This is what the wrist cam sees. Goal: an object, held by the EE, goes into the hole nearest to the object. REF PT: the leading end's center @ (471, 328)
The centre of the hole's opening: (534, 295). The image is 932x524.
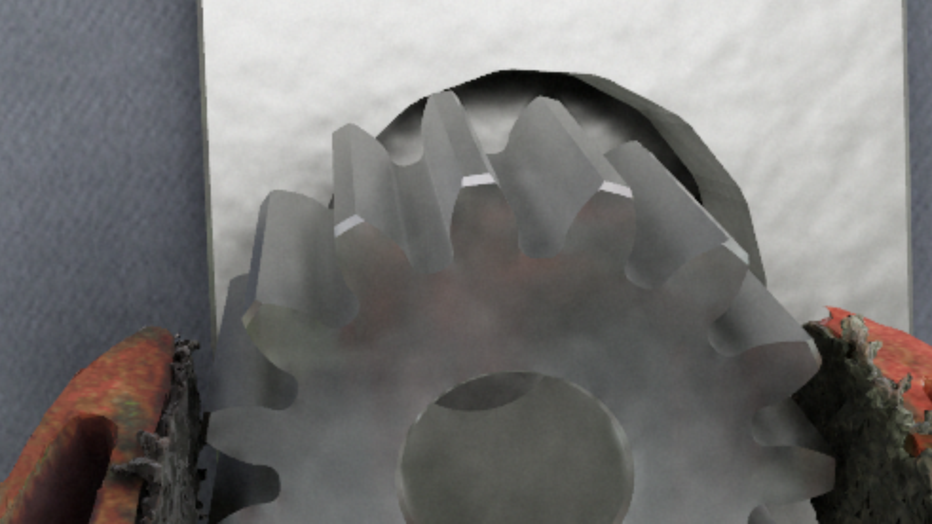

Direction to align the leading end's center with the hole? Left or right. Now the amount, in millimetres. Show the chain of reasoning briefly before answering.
Leading end at (471, 328), hole at (534, 295)
Gap along the axis ≈ 12.7 mm
Pushed straight in, it lands at (454, 300)
Its miss has a component of 80.2 px left
Scale that way ≈ 10.5 px/mm
Offset = 80.2 / 10.5 = 7.6 mm
So: 7.6 mm right
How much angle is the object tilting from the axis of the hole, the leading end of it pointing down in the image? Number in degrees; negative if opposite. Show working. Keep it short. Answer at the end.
Leading end at (471, 328)
20 mm back along its center line: (503, 441)
If it were straight, that would be at (508, 388)
The difference has a component of 54.8 px down in the image
At about 14.05 px/mm, that's 54.8 / 14.05 = 3.9 mm
Its back end leans asin(3.9 / 20) = 11° that way, so its leading end points up in the image
So: -11
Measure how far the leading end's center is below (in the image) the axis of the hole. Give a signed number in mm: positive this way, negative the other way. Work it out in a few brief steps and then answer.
Leading end at (471, 328), hole at (534, 295)
Gap along the axis ≈ 12.7 mm
Pushed straight in, it lands at (454, 300)
Its miss has a component of 5.9 px down in the image
Scale that way ≈ 10.34 px/mm
Offset = 5.9 / 10.34 = 0.6 mm
So: +0.6
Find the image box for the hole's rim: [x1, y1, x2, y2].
[309, 70, 765, 519]
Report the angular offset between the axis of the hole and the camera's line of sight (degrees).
14
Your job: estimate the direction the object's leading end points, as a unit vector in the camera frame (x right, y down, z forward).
[0.06, -0.24, 0.97]
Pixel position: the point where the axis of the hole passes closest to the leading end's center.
(561, 322)
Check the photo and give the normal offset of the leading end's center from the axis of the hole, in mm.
7.7
